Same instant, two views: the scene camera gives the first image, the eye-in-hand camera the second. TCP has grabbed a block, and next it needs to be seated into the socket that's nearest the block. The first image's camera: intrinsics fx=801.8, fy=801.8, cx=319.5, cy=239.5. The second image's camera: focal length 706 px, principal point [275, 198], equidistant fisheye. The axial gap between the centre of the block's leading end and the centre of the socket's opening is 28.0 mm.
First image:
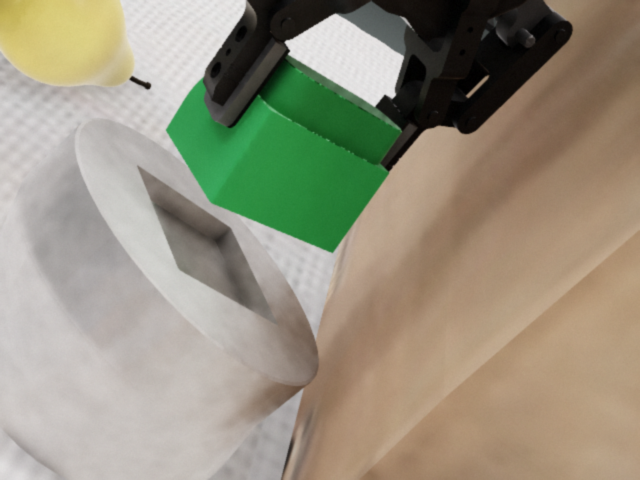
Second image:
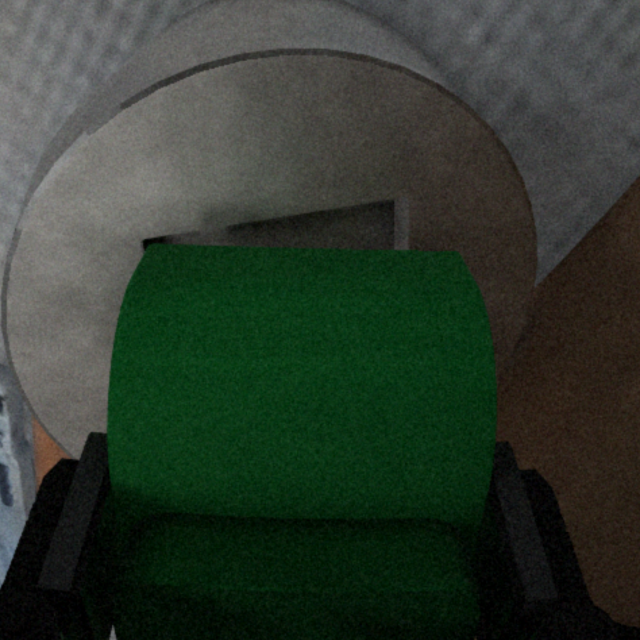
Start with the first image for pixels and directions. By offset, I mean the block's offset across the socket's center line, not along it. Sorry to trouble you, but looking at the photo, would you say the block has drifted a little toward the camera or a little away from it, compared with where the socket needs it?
away
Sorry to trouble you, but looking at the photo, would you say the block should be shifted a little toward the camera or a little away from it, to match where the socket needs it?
toward
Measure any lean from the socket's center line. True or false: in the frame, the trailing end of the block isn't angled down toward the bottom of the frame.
True
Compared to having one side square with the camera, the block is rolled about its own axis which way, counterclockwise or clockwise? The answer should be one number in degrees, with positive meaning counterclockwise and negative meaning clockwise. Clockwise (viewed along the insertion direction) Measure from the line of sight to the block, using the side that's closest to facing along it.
33.2
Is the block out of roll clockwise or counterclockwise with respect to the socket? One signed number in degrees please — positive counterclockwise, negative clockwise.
-6.2
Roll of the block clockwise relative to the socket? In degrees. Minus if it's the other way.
6.2
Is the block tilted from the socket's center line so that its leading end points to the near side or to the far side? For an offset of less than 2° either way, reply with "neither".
far side
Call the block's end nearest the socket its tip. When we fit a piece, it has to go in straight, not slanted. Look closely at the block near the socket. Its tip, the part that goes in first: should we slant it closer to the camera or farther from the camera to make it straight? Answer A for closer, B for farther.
A
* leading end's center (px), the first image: [248, 190]
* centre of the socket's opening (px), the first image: [208, 246]
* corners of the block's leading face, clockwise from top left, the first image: [164, 129], [277, 181], [333, 253], [210, 202]
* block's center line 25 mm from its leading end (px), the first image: [281, 140]
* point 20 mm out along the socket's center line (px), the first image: [243, 215]
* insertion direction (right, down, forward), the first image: [-0.75, 0.63, 0.20]
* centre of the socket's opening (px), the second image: [287, 330]
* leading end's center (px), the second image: [299, 384]
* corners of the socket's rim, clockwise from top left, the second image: [139, 239], [408, 196], [404, 398], [181, 443]
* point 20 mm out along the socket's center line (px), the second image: [306, 379]
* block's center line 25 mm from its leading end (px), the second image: [299, 456]
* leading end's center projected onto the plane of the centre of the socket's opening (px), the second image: [274, 312]
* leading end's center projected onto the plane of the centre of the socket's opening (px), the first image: [199, 233]
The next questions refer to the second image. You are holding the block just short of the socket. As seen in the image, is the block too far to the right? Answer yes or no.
No
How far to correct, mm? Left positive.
-1.6 mm
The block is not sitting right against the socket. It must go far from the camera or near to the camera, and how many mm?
Far from the camera, by 6.5 mm.
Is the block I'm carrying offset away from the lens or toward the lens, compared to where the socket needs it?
It's offset toward the lens.
